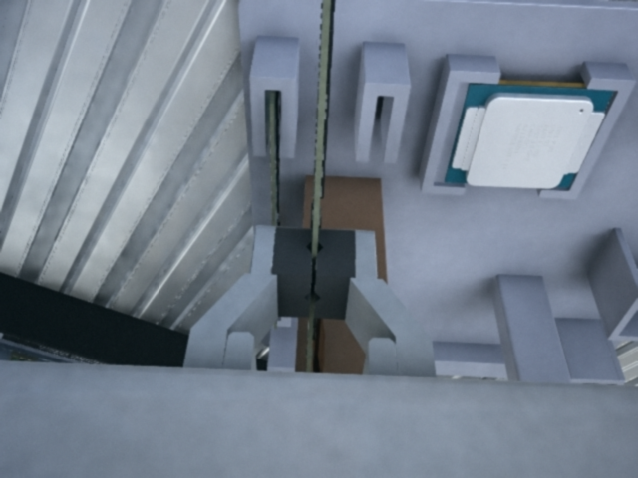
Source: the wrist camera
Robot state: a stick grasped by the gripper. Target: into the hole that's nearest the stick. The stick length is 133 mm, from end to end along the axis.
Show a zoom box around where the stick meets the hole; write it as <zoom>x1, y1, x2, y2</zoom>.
<zoom>120, 10, 510, 400</zoom>
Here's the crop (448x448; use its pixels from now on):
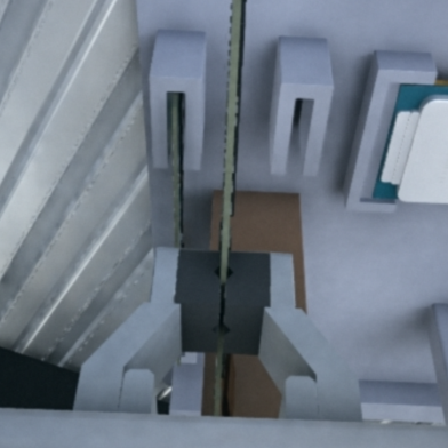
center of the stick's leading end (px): (217, 382)
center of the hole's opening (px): (228, 388)
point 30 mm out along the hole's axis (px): (232, 327)
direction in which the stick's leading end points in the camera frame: [-0.04, 0.68, 0.73]
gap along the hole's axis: 2.3 mm
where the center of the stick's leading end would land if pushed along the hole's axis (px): (217, 387)
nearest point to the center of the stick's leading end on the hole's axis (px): (228, 384)
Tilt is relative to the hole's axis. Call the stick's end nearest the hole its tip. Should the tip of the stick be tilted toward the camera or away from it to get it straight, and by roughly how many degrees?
Away from the camera, 1.7°
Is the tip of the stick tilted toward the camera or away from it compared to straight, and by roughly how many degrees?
Toward the camera, 1.7°
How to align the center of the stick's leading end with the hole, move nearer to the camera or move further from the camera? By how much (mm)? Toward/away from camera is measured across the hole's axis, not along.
0.2 mm nearer
